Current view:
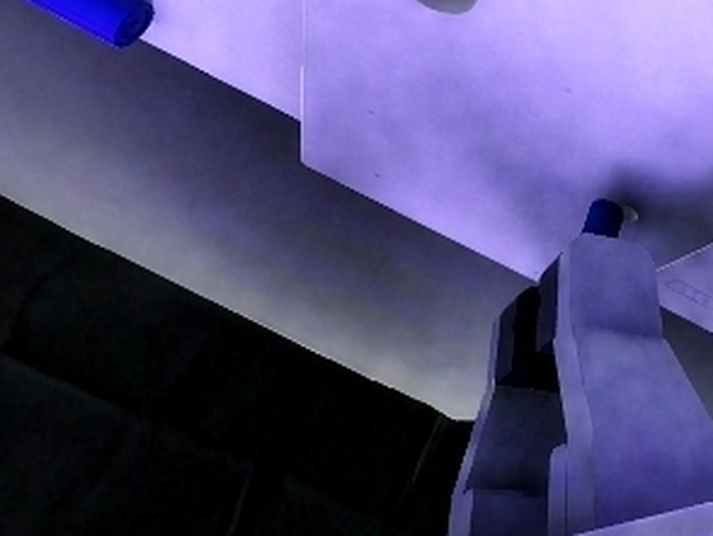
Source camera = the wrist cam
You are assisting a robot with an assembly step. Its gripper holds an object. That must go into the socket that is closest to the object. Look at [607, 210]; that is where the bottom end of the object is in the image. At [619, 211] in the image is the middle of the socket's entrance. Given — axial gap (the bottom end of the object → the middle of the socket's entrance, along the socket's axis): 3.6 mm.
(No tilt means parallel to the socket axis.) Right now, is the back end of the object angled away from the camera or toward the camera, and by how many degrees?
Toward the camera, 11 degrees

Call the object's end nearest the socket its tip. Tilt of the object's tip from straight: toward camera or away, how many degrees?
Away, 11°

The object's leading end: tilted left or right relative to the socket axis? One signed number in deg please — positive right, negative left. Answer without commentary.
-2

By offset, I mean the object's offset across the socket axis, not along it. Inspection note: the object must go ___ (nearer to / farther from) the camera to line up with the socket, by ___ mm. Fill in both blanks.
Farther from, 6 mm

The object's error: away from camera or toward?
Toward the camera.
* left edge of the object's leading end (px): [590, 205]
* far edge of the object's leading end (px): [604, 220]
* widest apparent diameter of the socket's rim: 37 px
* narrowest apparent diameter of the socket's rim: 16 px
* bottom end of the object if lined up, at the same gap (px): [614, 224]
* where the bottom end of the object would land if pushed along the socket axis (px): [612, 197]
